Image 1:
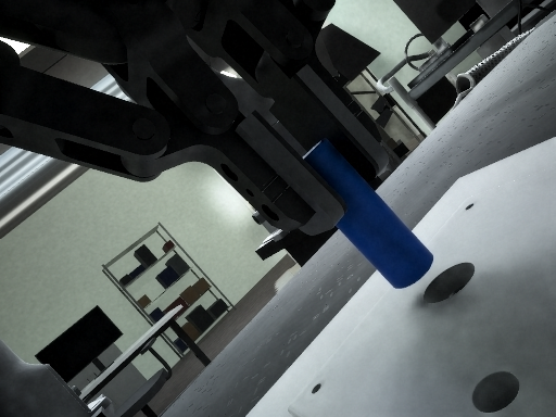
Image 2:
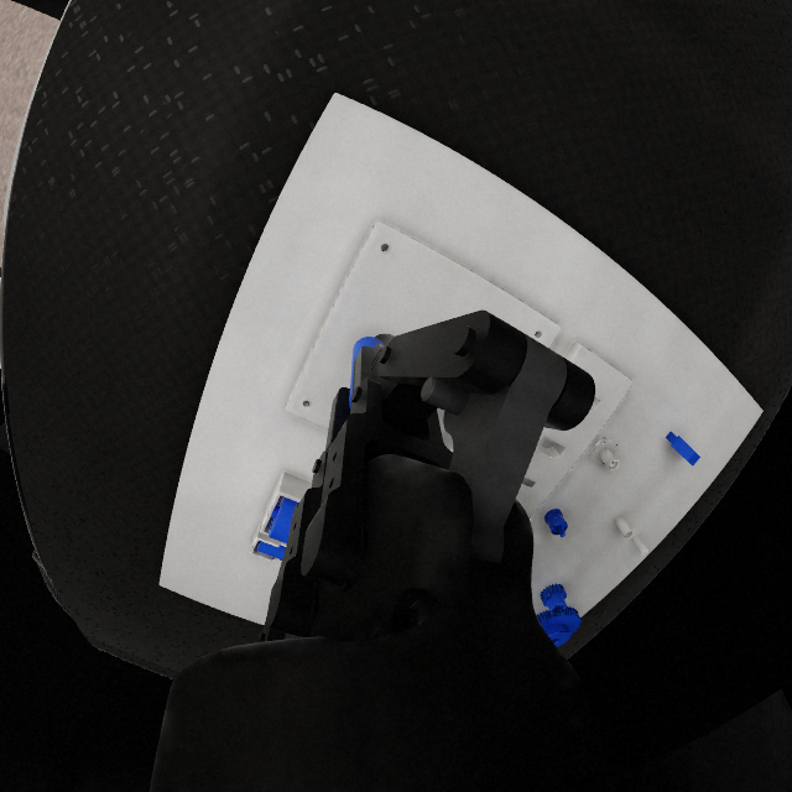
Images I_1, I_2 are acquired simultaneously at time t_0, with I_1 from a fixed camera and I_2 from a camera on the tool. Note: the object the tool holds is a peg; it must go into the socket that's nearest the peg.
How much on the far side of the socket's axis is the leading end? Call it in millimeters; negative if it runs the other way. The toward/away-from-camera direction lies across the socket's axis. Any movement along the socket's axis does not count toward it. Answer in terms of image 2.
-2.2
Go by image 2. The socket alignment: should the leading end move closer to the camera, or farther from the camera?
Farther
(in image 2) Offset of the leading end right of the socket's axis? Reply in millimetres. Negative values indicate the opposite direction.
-7.9
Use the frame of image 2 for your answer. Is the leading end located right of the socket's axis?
No
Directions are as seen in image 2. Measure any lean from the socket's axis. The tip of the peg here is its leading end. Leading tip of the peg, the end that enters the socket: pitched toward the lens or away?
Toward the lens
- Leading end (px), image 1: (413, 271)
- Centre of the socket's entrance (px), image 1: (448, 282)
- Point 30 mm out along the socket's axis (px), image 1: (381, 205)
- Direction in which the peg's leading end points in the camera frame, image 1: [0.69, 0.72, 0.09]
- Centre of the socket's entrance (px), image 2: (385, 350)
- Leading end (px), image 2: (368, 351)
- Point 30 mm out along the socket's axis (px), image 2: (386, 373)
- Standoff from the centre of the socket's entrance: 6.8 mm
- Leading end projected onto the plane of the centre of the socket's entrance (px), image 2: (369, 346)
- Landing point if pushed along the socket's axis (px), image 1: (427, 287)
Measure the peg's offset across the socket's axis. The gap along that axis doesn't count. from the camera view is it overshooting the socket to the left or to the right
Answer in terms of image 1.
to the left
